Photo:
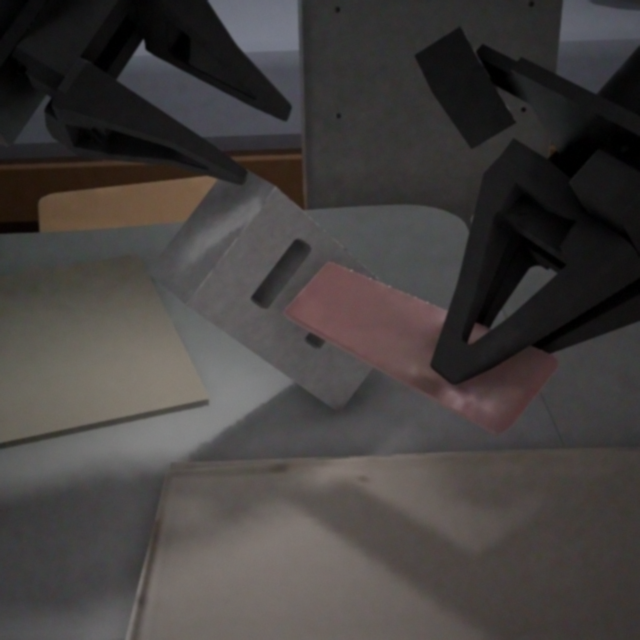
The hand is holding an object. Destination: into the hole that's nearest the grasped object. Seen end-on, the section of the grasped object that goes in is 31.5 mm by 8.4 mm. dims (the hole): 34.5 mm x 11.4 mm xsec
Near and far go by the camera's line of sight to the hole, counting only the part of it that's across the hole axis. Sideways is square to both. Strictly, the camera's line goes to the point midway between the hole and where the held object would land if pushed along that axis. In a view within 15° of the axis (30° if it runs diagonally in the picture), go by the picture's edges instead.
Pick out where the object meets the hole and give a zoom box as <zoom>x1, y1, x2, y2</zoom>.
<zoom>180, 180, 460, 460</zoom>
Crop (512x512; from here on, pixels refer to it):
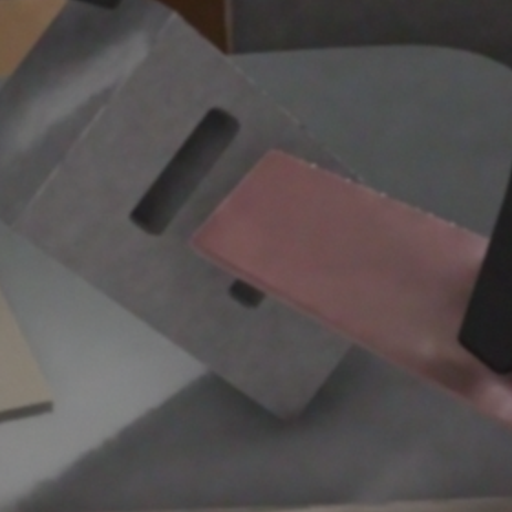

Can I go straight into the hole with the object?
No. Tilt the object's back end 6.5° down in the image and 8.2° closer to the camera, pivoting on its leading end. Turn it 12.6° counterclockwise, as seen from its back end. Then guide it straight in.

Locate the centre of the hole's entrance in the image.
(185, 171)

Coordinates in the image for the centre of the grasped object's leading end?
(230, 199)

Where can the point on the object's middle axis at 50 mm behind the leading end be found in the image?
(392, 277)

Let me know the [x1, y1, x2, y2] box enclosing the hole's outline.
[130, 106, 238, 235]

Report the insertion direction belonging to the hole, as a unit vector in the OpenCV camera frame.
[-0.55, -0.39, 0.74]

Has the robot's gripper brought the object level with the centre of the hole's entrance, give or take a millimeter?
No

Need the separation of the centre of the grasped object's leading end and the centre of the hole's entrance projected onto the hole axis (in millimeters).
20.0 mm

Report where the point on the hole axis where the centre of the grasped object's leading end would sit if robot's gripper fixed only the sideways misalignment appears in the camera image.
(231, 202)

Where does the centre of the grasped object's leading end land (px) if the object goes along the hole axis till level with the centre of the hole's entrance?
(185, 167)
